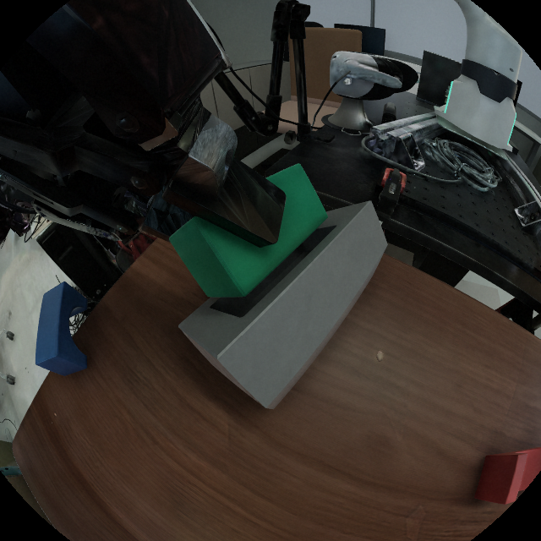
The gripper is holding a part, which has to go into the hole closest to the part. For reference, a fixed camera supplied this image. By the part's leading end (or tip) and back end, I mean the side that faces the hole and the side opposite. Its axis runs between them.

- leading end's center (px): (272, 254)
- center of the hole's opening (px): (275, 264)
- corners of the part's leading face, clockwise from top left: (207, 298), (288, 229), (329, 216), (245, 298)
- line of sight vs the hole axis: 72°
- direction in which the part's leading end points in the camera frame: [0.48, 0.82, 0.31]
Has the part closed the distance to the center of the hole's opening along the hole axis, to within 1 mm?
no
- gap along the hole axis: 4.2 mm
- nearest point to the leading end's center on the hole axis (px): (270, 256)
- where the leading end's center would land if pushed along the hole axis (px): (277, 262)
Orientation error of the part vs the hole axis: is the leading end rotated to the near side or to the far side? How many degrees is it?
near side, 1°
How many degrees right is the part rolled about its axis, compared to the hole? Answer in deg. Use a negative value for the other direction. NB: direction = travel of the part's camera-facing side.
+6
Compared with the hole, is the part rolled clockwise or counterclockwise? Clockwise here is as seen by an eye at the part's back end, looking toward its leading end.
counterclockwise
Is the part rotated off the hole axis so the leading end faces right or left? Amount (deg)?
left, 1°
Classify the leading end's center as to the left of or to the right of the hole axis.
right
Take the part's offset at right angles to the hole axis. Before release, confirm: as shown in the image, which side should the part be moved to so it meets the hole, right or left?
Left
